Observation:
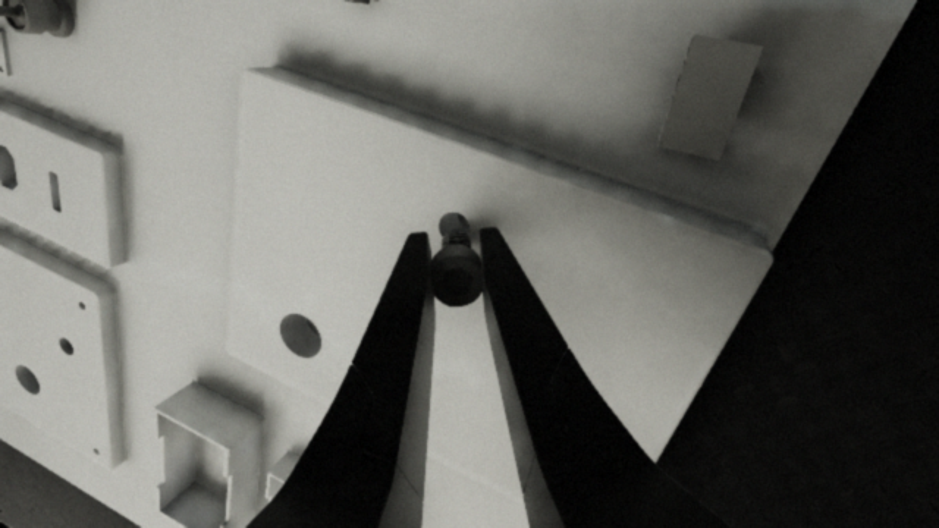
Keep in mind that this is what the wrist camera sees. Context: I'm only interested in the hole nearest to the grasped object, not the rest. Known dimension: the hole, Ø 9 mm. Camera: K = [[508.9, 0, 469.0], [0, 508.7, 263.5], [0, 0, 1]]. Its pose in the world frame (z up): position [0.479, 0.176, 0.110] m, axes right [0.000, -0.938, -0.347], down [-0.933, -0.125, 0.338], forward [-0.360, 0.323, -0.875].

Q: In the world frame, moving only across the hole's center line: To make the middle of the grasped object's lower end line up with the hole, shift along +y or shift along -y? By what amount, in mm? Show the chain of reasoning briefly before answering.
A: Move right ≈ -1.9 mm, along [0.00, -1.00, 0.00]
Move down in the image ≈ -2.9 mm, along [-1.00, 0.00, 0.00]
y: -1.9 × -1.0 + -2.9 × 0.0 = 1.9 mm
Answer: +y, 1.9 mm

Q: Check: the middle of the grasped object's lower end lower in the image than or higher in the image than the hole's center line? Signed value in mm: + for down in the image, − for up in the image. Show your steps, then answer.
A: Leading end at [456, 242], hole at [454, 228]
Gap along the axis ≈ 3.5 mm
Pushed straight in, it lands at [460, 239]
Its miss has a component of 10.1 px down in the image
Scale that way ≈ 3.45 px/mm
Offset = 10.1 / 3.45 = 2.9 mm
Answer: 2.9

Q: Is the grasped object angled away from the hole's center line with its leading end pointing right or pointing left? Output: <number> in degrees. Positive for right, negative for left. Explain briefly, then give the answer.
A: Leading end at [456, 242]
20 mm back along its center line: [456, 268]
If it were straight, that would be at [424, 268]
The difference has a component of 29.9 px right
At about 3.95 px/mm, that's 29.9 / 3.95 = 7.6 mm
Its rear end leans asin(7.6 / 20) = 22° that way, so its leading end points left
Answer: -22

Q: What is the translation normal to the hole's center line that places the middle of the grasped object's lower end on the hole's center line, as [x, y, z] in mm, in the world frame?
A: [2.9, 1.9, 0.0]

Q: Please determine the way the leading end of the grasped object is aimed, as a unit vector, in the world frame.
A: [-0.02, 0.38, -0.93]

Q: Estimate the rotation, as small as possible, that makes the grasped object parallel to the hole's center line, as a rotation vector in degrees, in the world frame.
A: [-22, -1, 0]
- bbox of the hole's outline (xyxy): [439, 212, 469, 243]
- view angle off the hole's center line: 28 deg
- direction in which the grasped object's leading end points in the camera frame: [-0.03, -0.34, 0.94]
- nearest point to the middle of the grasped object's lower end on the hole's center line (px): [449, 231]
